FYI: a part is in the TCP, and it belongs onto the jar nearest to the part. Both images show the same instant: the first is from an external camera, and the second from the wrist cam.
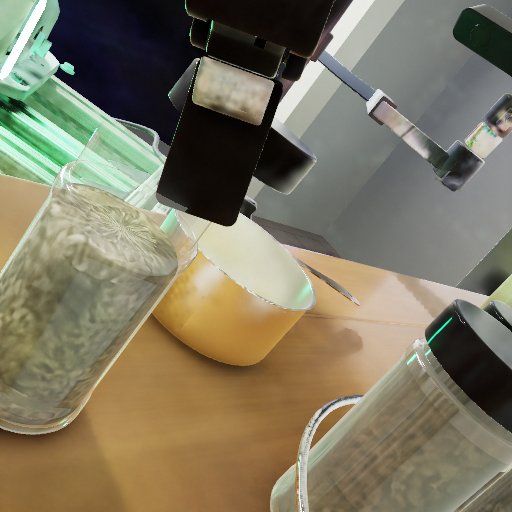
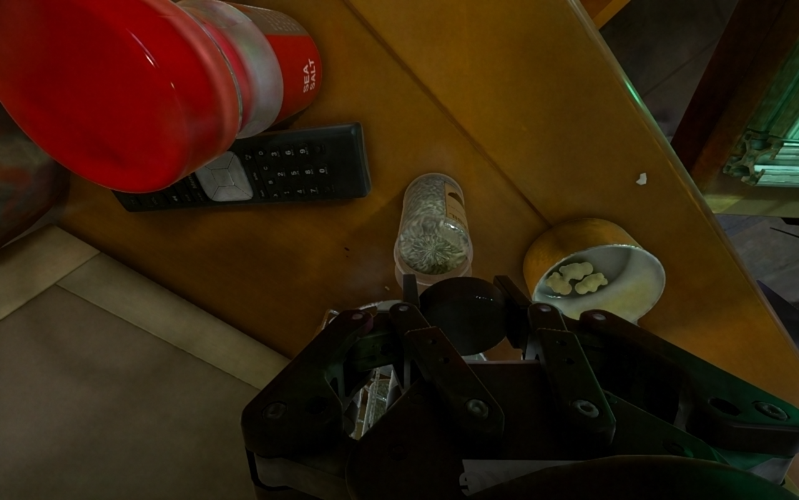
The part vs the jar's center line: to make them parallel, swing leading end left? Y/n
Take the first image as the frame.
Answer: no
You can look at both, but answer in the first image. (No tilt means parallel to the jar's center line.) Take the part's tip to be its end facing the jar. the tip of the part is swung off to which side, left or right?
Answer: left
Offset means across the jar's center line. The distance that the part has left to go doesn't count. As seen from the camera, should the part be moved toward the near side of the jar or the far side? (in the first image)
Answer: near
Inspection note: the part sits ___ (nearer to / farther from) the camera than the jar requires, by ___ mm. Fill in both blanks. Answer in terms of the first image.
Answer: Farther from, 13 mm
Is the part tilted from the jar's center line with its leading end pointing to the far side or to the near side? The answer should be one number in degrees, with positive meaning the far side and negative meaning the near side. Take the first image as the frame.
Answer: -5
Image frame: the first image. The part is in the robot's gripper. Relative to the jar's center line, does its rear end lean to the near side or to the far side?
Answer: far side
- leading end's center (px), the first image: (230, 144)
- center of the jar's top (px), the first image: (135, 206)
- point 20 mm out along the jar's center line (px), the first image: (173, 149)
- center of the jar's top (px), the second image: (432, 257)
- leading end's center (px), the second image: (459, 309)
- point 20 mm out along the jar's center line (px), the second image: (432, 280)
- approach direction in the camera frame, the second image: [0.09, -0.56, 0.82]
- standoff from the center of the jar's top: 27 mm
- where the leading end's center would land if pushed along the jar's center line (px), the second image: (455, 274)
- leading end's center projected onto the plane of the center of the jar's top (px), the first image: (179, 216)
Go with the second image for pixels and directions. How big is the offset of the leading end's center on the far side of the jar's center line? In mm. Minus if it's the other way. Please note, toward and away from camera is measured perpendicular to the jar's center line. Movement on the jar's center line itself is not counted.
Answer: +13
